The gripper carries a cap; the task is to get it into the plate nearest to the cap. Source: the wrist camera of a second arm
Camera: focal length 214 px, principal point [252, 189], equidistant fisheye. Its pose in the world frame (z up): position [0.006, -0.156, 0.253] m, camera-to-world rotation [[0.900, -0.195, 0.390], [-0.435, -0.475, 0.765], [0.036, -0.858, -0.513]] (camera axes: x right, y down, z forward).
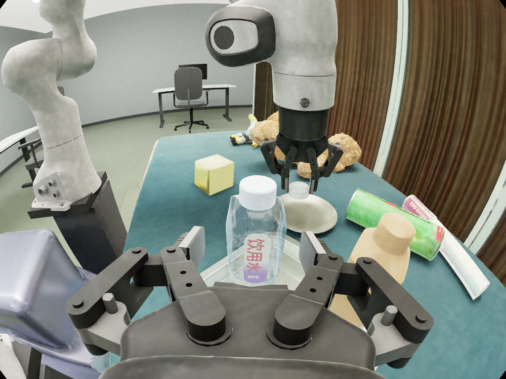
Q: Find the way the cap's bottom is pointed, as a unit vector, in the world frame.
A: [0.08, 0.00, -1.00]
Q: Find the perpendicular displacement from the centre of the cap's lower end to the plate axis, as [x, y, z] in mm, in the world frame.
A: [8.4, -17.2, 0.0]
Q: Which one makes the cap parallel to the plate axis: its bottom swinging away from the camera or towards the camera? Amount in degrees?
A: 2.7° towards
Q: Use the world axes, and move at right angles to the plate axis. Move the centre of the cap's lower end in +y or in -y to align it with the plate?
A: -y
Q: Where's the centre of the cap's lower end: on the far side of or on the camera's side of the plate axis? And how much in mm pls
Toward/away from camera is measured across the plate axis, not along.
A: Unclear from this view: somewhere between 1.0 mm to the camera's side and 14.0 mm to the far side. A closer look or another angle would help.
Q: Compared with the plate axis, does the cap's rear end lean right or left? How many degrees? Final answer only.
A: 3.4° left
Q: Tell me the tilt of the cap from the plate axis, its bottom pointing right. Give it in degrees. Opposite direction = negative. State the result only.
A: 3.4
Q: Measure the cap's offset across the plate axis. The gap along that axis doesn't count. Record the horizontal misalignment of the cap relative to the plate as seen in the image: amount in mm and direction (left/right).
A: 17.8 mm left
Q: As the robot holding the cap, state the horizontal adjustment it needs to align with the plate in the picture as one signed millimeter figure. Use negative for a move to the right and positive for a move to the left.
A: -17.8 mm
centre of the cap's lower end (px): [298, 193]
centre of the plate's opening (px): [304, 210]
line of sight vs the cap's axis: 56.7°
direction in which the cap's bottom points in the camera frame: [0.03, 0.84, 0.54]
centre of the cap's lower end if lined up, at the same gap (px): [307, 197]
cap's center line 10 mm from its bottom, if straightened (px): [299, 189]
